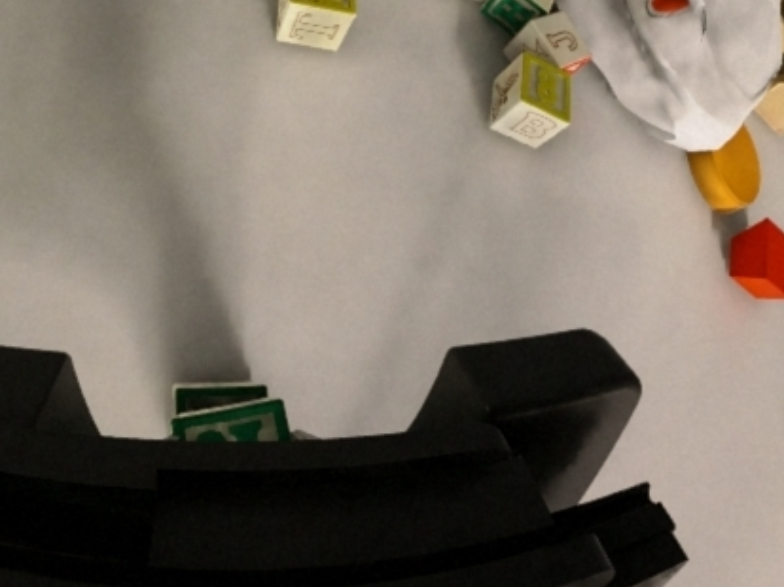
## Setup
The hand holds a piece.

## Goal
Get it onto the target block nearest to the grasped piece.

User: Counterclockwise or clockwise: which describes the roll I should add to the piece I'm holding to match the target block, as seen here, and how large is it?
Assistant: Clockwise, 8.9°.
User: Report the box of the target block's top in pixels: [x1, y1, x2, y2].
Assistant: [174, 384, 272, 477]
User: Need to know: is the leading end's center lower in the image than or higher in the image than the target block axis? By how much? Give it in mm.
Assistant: lower, 5.8 mm
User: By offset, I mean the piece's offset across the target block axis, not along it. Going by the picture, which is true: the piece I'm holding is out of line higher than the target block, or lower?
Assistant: lower
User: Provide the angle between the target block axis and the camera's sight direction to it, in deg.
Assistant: 9.7°
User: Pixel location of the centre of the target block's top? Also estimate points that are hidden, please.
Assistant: (223, 431)
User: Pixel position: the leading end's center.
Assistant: (236, 450)
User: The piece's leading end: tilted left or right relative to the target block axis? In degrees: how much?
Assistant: Can't tell exactly from this view: probably between 12.0° left and 16.0° right. I'd look again from closer, or from another side.
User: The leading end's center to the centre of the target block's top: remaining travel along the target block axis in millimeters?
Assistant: Can't tell exactly when looking along the axis: about 0 to 18 mm. A look from the side would help.
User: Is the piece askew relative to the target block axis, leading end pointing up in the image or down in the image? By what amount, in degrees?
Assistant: Hard to tell from this view: somewhere between 5.0° up and 23.0° down. I'd look again from closer, or from another side.
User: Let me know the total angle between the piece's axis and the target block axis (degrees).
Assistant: 7.6°
